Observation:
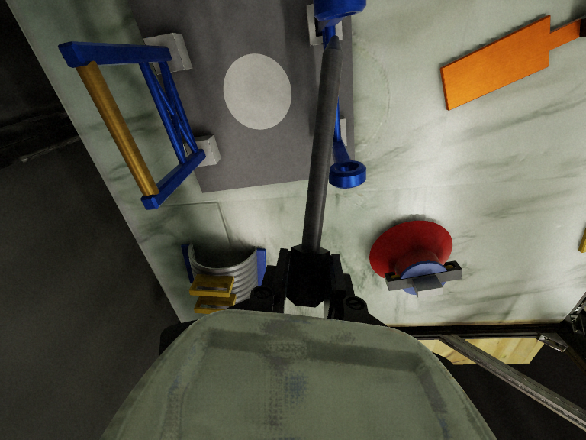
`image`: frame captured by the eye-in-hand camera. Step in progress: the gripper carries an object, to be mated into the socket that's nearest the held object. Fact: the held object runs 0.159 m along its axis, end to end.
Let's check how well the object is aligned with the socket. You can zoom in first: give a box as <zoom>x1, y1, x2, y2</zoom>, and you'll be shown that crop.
<zoom>270, 0, 400, 130</zoom>
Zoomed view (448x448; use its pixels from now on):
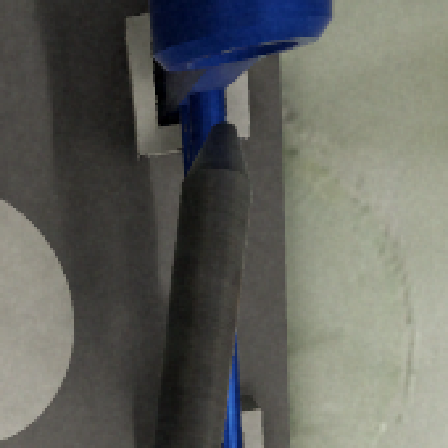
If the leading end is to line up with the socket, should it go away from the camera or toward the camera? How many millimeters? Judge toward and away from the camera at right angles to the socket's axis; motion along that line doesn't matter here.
Can't tell exactly from this view: somewhere between 5.0 mm toward and 13.0 mm away. I'd look again from closer, or from another side.
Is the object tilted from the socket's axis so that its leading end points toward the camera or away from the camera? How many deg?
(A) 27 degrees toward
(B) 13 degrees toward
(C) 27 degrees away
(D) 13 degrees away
C
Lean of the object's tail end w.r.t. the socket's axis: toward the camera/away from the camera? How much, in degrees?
Toward, 27 degrees
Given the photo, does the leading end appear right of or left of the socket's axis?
Left
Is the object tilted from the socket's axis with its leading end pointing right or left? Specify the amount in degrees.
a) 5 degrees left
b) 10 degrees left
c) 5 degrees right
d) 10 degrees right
d
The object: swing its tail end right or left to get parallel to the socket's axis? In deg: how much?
Right, 10 degrees
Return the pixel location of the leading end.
(224, 127)
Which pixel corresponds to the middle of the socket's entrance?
(241, 54)
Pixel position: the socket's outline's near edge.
(242, 49)
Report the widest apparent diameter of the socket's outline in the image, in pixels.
107 px
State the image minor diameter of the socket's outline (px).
10 px
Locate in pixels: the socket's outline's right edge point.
(295, 43)
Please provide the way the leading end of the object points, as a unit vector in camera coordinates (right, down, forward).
[0.10, -0.99, -0.14]
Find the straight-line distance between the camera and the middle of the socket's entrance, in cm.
18.2 cm
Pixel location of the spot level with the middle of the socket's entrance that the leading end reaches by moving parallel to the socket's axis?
(220, 59)
